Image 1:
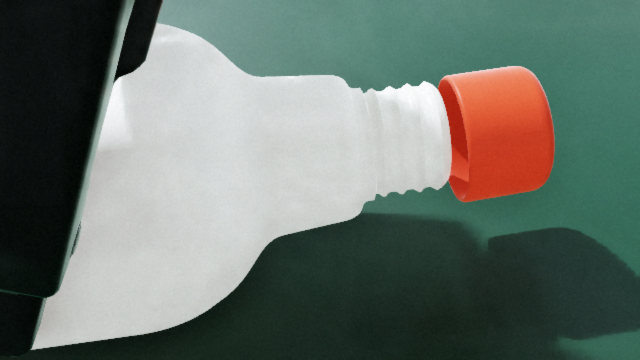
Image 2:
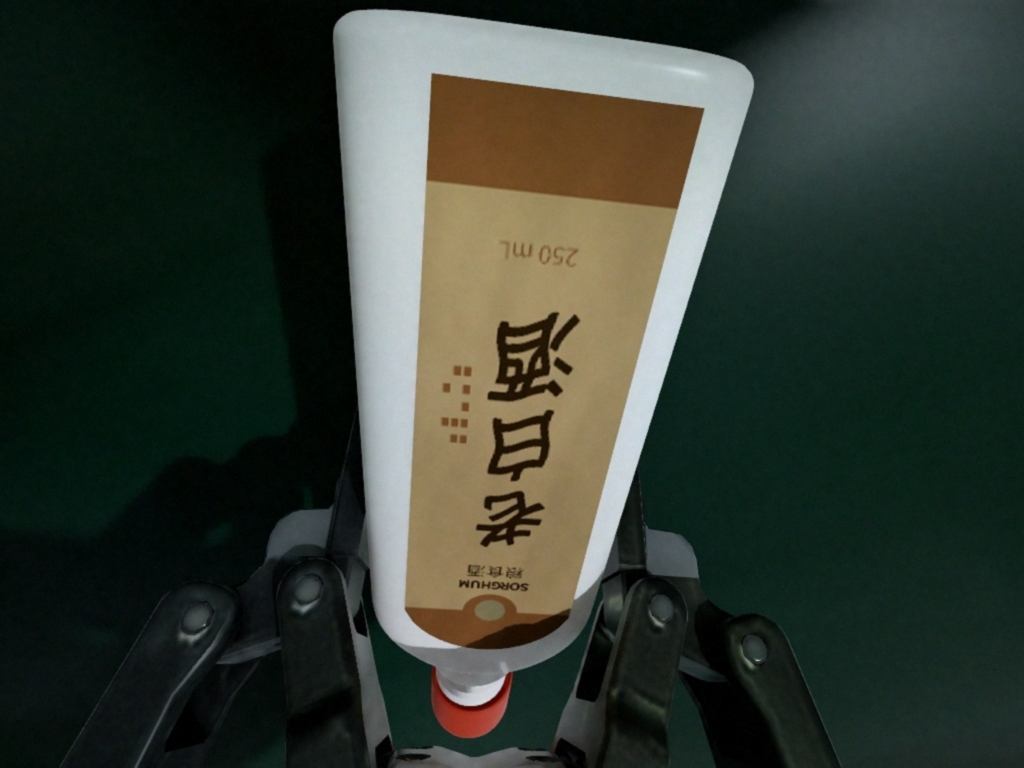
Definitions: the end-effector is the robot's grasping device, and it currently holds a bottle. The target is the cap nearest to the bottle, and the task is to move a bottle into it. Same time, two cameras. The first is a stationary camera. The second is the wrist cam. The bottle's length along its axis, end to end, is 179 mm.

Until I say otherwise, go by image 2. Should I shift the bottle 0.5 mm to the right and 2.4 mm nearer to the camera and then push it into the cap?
Not yet. That move goes the wrong way. Shift the bottle 0.5 mm to the right and 2.4 mm further from the camera. Then guide it straight in.
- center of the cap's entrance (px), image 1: x=451, y=139
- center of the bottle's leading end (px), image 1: x=438, y=134
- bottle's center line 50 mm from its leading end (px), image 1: x=216, y=163
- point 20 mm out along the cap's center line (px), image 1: x=365, y=153
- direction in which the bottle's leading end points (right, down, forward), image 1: [0.99, -0.13, 0.03]
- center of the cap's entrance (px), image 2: x=472, y=669
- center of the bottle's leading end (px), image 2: x=471, y=670
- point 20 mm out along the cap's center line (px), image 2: x=476, y=634
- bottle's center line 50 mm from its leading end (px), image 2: x=481, y=578
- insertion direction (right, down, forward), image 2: [-0.11, 0.87, 0.47]
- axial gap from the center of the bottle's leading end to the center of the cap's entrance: 3.2 mm
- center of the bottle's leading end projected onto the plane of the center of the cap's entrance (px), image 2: x=470, y=675
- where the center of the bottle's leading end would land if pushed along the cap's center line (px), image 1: x=452, y=132

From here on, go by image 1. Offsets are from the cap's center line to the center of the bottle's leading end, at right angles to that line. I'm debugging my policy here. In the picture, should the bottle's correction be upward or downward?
Downward

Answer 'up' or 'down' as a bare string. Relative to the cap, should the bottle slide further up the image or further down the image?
down
